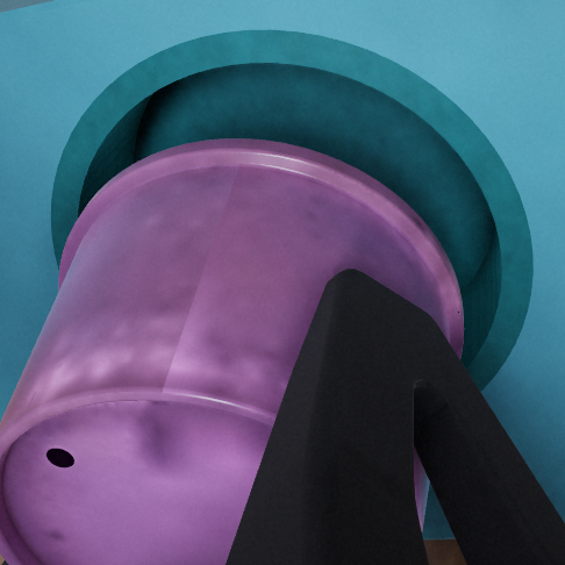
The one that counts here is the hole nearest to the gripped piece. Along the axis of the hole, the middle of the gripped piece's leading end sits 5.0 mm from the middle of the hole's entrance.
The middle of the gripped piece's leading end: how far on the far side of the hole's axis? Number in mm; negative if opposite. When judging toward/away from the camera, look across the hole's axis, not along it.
5.5
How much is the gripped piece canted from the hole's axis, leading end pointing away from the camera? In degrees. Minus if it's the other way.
-3
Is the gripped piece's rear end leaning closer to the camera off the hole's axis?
no
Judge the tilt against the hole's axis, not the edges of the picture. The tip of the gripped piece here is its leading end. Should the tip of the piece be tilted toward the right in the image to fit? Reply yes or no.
yes
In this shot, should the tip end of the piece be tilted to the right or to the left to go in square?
It should be tilted to the right.
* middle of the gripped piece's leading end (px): (260, 316)
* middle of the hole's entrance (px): (281, 272)
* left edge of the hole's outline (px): (80, 194)
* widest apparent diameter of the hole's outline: 432 px
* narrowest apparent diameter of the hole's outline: 359 px
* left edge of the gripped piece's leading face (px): (67, 251)
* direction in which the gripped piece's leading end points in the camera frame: [0.14, -0.58, 0.80]
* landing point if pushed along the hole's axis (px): (267, 298)
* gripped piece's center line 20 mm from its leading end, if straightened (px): (226, 404)
